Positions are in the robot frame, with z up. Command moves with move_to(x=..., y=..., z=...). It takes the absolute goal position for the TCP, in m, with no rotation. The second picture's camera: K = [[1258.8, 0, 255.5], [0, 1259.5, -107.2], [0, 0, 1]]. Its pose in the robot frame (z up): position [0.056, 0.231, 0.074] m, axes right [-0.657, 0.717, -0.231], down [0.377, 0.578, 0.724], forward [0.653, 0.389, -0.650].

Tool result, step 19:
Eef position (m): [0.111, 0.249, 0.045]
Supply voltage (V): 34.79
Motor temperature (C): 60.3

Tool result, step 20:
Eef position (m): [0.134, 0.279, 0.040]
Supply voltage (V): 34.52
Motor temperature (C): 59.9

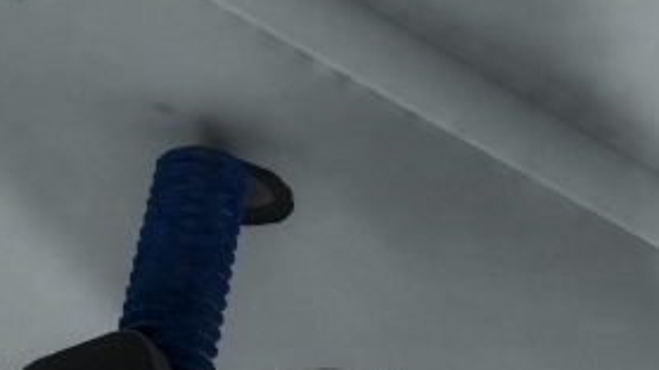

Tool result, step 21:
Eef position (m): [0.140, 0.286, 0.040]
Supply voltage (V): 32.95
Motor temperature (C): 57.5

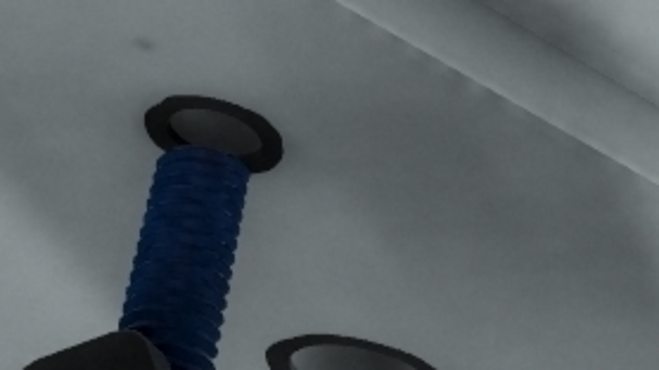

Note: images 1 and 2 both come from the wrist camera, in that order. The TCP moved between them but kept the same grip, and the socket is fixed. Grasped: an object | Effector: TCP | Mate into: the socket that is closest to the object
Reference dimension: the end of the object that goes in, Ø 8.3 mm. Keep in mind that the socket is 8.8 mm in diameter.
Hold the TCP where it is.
move_to(x=0.140, y=0.286, z=0.040)
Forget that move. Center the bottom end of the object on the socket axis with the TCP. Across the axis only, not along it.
move_to(x=0.140, y=0.286, z=0.040)
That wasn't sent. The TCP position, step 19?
[0.111, 0.249, 0.045]
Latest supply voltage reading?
32.95 V
